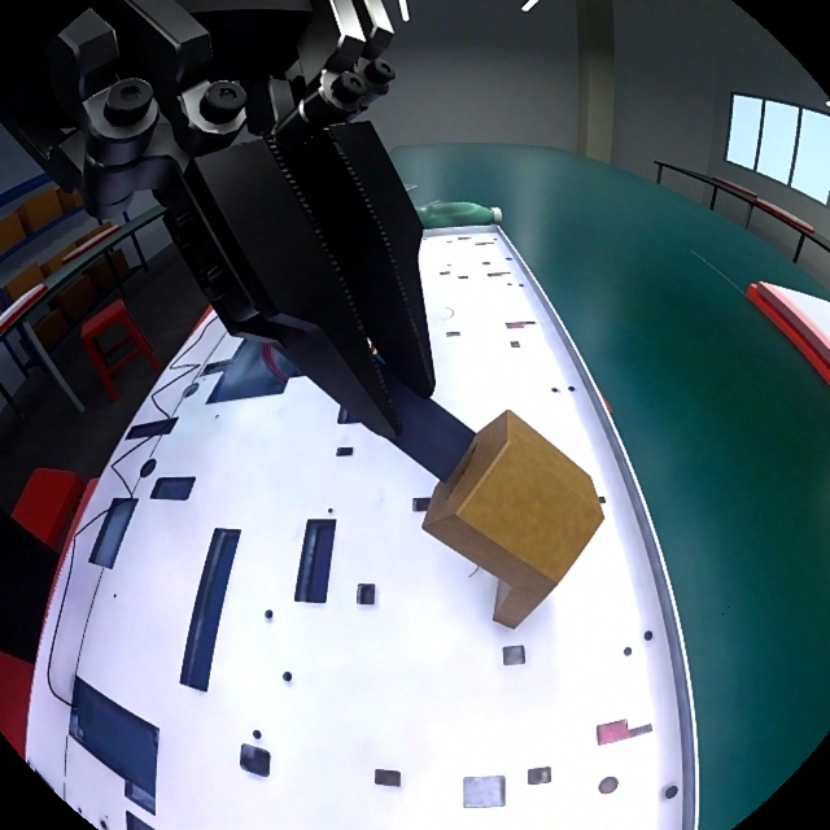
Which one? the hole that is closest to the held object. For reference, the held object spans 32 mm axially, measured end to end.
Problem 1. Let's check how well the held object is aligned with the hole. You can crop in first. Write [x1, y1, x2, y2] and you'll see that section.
[350, 380, 520, 550]
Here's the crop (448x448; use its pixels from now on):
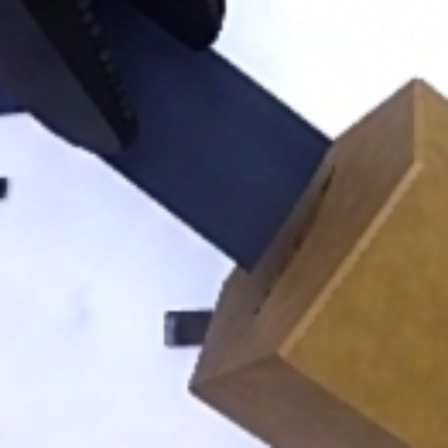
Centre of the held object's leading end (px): [297, 202]
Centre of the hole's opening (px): [303, 232]
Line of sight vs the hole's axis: 76°
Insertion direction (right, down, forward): [0.80, 0.60, 0.05]
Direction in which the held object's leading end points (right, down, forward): [0.79, 0.61, -0.06]
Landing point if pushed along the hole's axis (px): [317, 216]

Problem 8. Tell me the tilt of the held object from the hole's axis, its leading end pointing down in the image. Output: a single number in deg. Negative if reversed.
+1

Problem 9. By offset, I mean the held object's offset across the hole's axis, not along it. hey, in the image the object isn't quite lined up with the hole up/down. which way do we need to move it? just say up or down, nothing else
down

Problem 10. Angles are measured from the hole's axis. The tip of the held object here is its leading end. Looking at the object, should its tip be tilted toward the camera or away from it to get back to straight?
away

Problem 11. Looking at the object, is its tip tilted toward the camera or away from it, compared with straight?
toward
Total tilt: 6°
